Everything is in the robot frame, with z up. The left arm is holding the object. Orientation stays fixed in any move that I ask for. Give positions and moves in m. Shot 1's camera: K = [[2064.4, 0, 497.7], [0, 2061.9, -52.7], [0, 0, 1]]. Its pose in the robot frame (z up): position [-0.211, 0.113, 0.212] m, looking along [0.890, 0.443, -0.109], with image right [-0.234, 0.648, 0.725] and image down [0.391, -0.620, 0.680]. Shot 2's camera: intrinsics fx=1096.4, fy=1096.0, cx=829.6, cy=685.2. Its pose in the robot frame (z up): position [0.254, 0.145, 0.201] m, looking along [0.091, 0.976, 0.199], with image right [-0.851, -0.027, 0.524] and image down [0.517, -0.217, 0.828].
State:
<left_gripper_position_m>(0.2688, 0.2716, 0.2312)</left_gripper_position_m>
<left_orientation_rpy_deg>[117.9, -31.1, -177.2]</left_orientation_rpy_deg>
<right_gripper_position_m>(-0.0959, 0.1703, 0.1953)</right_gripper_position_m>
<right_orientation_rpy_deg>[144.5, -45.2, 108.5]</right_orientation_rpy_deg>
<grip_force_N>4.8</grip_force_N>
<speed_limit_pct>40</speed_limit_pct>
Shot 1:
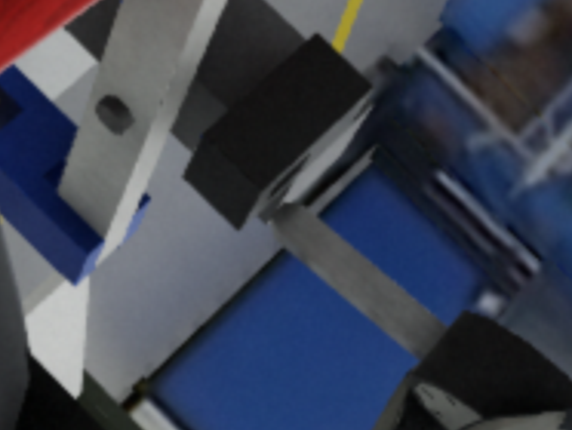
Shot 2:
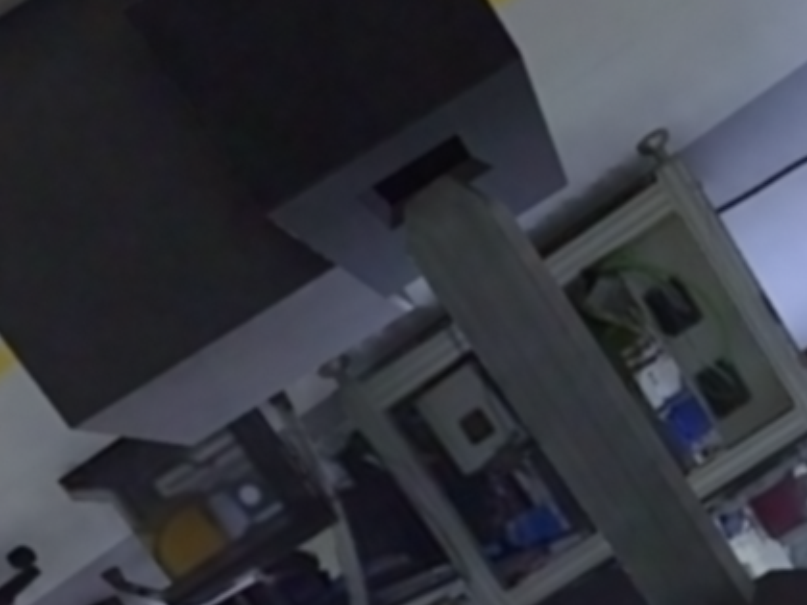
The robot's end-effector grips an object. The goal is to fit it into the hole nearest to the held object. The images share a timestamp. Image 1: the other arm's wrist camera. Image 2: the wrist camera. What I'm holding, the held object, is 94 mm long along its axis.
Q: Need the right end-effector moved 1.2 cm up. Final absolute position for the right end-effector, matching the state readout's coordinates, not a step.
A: (-0.0959, 0.1703, 0.2073)
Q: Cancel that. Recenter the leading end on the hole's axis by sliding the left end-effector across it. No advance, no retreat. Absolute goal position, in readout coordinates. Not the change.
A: (0.2699, 0.2806, 0.2312)
